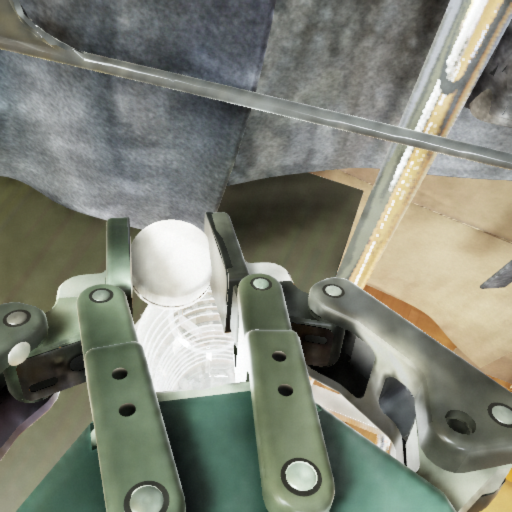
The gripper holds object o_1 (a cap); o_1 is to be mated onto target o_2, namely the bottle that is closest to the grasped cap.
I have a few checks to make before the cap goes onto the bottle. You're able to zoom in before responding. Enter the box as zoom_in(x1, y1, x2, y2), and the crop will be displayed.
zoom_in(90, 140, 340, 390)
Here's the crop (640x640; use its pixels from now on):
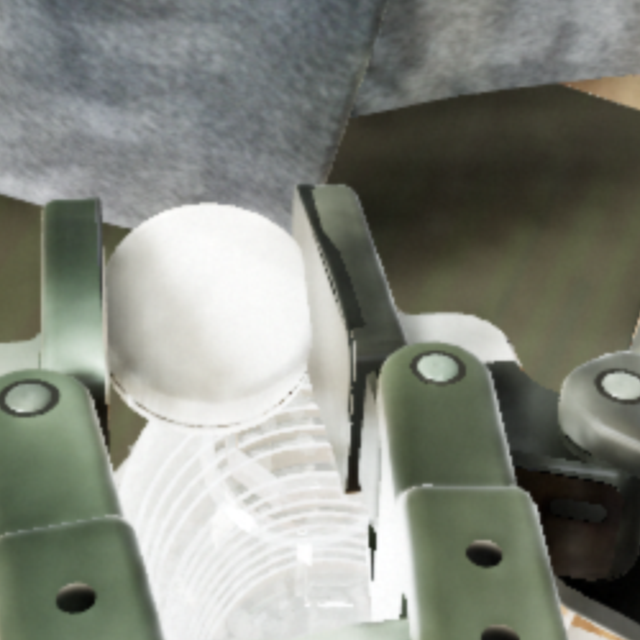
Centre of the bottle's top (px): (303, 411)
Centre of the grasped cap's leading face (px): (208, 334)
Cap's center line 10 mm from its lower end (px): (210, 303)
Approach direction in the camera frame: [-0.05, 0.48, 0.88]
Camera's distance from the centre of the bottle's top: 17.6 cm
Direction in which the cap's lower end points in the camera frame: [-0.18, 0.43, 0.89]
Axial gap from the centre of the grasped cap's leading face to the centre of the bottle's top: 5 mm
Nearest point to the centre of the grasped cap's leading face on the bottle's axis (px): (301, 395)
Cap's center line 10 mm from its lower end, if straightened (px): (200, 299)
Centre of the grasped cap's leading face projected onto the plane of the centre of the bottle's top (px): (212, 351)
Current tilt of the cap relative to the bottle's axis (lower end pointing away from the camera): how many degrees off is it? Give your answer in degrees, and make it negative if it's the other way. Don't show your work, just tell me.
4
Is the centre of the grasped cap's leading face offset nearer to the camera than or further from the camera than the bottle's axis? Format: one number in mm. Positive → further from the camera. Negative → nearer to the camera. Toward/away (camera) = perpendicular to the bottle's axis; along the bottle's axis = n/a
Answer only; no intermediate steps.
11
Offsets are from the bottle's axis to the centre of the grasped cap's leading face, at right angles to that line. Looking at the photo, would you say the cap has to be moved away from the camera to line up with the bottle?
No
